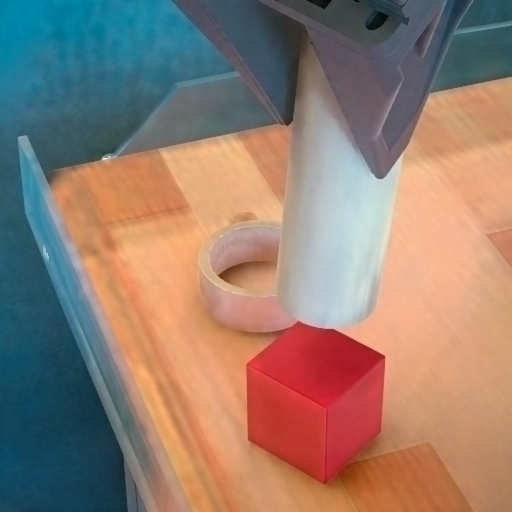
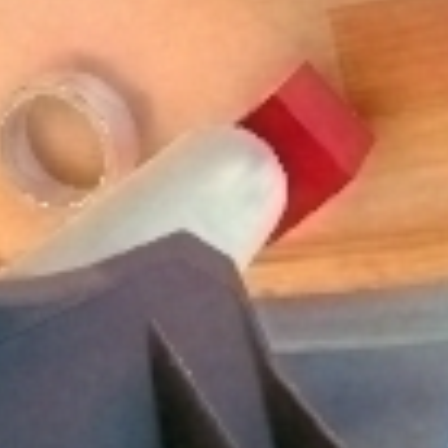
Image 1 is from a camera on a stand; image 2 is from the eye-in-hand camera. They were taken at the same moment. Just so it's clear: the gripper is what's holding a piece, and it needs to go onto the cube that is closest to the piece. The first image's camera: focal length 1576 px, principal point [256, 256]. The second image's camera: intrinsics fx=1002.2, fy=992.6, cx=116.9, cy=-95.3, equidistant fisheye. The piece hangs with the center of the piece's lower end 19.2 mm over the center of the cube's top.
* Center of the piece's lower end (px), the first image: [326, 294]
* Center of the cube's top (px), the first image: [316, 359]
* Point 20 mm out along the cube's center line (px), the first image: [317, 304]
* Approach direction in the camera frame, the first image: [0.00, 0.78, 0.62]
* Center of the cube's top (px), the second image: [270, 172]
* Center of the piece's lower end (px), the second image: [222, 186]
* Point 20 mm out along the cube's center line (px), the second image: [244, 203]
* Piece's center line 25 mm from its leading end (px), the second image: [187, 223]
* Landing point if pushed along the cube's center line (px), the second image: [249, 158]
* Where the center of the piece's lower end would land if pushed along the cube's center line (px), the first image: [324, 345]
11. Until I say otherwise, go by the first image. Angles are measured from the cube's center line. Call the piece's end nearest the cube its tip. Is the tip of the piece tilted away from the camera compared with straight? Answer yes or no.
yes
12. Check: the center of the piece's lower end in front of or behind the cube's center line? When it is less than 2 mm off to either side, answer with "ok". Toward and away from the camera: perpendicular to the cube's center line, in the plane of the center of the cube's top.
Behind
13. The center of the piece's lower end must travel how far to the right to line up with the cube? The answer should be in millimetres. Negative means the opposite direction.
-2.3
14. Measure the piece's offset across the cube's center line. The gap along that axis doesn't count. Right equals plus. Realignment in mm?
-2.3 mm
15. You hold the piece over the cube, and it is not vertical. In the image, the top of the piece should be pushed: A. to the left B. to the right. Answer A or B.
A
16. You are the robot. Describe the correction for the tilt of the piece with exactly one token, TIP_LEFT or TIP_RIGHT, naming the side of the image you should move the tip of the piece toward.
TIP_RIGHT
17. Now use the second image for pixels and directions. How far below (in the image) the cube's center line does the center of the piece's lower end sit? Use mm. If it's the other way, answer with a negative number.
-3.0
